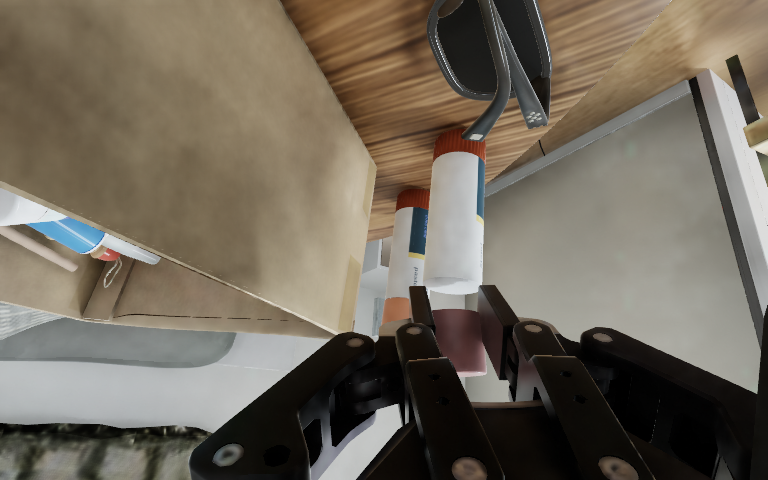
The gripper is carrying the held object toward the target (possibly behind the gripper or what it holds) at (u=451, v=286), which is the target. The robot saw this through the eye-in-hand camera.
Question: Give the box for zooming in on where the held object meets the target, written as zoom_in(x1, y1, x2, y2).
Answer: zoom_in(370, 240, 530, 400)
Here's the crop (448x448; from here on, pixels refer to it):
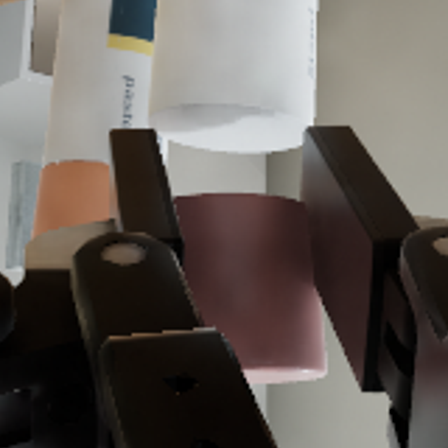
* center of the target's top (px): (228, 129)
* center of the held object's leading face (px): (223, 212)
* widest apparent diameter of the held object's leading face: 179 px
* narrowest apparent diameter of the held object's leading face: 39 px
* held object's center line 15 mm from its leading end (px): (228, 311)
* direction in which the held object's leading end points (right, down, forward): [0.02, -0.92, 0.39]
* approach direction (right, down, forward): [0.12, -0.92, 0.38]
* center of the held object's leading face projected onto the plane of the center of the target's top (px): (228, 125)
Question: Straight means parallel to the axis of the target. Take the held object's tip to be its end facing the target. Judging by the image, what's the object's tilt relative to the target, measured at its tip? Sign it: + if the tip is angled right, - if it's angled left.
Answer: -6°
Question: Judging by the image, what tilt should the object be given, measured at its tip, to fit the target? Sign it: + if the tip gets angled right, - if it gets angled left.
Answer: 6°
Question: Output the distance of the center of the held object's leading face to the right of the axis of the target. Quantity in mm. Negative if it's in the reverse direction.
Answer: -0.1
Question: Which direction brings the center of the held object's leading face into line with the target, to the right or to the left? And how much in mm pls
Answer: right, 0.1 mm
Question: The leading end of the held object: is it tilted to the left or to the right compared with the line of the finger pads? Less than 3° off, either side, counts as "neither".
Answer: neither
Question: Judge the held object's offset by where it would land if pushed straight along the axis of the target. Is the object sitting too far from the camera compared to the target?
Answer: No
